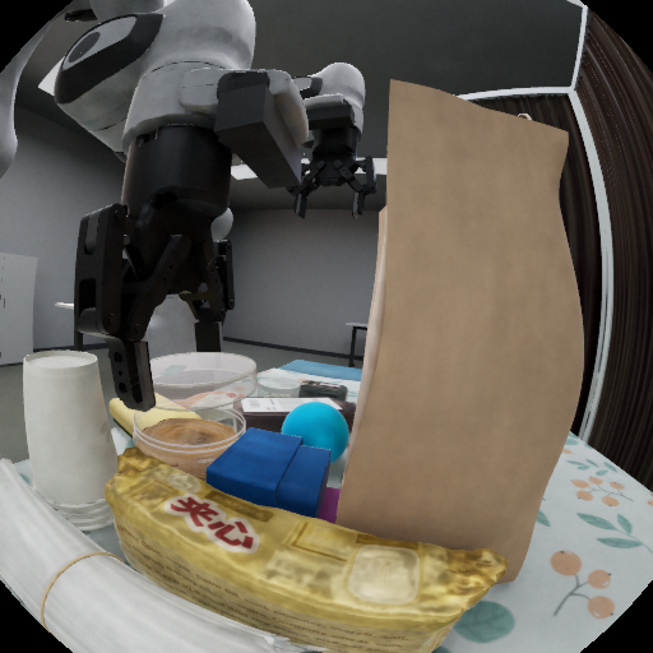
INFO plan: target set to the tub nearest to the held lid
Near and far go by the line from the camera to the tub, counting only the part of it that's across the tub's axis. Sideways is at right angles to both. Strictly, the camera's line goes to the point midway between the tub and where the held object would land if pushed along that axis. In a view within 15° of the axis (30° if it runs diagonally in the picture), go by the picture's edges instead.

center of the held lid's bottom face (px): (196, 386)
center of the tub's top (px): (189, 418)
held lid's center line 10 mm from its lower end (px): (194, 371)
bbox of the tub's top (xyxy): [132, 399, 246, 445]
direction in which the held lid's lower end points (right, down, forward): [-0.01, 0.99, 0.12]

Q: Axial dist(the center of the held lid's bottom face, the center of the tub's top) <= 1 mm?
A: no
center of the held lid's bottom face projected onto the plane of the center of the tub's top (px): (196, 419)

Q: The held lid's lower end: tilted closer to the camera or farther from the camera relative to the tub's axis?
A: farther

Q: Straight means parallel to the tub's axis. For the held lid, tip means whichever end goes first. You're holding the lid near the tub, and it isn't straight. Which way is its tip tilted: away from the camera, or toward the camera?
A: away

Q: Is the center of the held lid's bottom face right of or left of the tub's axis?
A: right

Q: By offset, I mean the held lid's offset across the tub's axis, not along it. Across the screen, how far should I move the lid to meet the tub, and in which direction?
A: 5 mm to the left

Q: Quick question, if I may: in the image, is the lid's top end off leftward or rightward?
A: It is off 6° leftward.
